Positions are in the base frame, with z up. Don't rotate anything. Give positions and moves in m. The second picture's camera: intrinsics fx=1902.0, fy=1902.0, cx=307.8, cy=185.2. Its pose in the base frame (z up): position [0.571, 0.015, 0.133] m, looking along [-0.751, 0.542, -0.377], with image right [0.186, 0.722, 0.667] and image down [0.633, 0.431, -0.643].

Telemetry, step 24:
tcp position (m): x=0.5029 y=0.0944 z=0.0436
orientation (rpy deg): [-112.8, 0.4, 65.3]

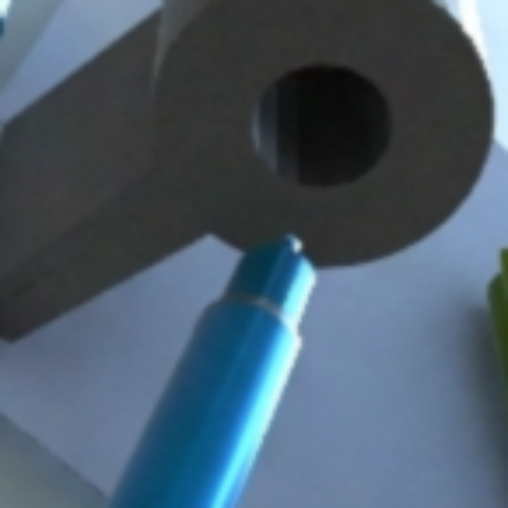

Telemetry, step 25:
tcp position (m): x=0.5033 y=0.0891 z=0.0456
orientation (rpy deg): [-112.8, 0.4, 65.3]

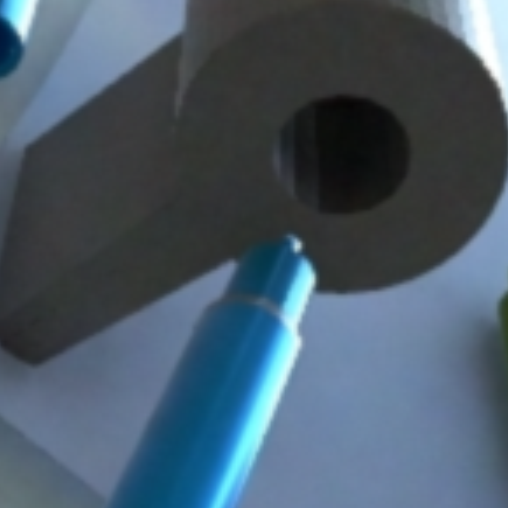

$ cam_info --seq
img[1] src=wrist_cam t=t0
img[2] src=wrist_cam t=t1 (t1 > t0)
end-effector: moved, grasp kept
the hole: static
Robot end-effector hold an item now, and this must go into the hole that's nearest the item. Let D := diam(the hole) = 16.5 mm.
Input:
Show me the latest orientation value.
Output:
[-112.8, 0.4, 65.3]
